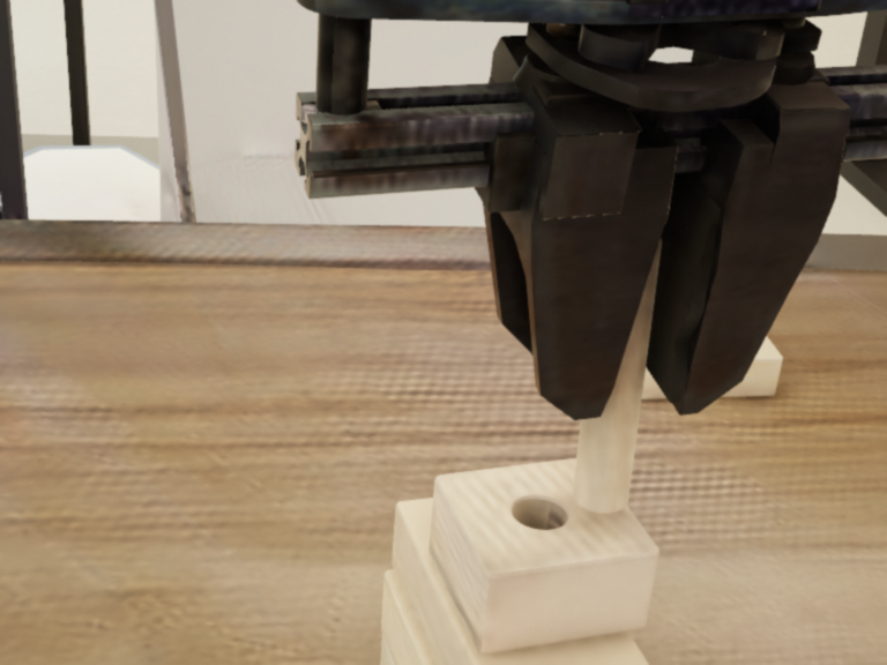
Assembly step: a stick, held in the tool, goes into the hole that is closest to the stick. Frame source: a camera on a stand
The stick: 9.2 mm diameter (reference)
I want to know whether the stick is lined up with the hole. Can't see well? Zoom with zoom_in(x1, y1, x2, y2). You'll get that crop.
zoom_in(490, 360, 730, 600)
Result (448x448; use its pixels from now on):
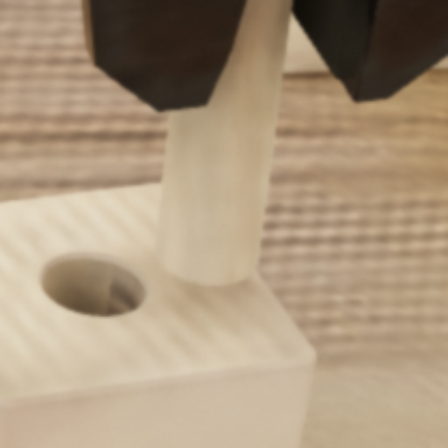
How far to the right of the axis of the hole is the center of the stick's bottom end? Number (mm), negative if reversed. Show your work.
Lower end at [206, 258], hole at [94, 281]
Gap along the axis ≈ 4.5 mm
Pushed straight in, it lands at [199, 299]
Its miss has a component of 106.6 px to the right
Scale that way ≈ 11.13 px/mm
Offset = 106.6 / 11.13 = 9.6 mm
Answer: +9.6
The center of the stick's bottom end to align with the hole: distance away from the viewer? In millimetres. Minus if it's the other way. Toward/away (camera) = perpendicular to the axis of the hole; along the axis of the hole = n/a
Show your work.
Lower end at [206, 258], hole at [94, 281]
Gap along the axis ≈ 4.5 mm
Pushed straight in, it lands at [199, 299]
Its miss has a component of 1.8 px toward the viewer
Scale that way ≈ 6.38 px/mm
Offset = 1.8 / 6.38 = 0.3 mm
Answer: +0.3
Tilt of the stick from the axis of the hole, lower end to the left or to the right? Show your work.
Lower end at [206, 258]
10 mm back along its center line: [217, 163]
If it were straight, that would be at [220, 163]
The difference has a component of 3.2 px to the left
At about 11.55 px/mm, that's 3.2 / 11.55 = 0.3 mm
Its top leans asin(0.3 / 10) = 2° that way, so its lower end points to the right
Answer: right
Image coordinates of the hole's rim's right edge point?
[147, 289]
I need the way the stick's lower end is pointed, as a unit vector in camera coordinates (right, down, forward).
[-0.04, 0.89, 0.46]
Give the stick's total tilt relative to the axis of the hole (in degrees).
2°
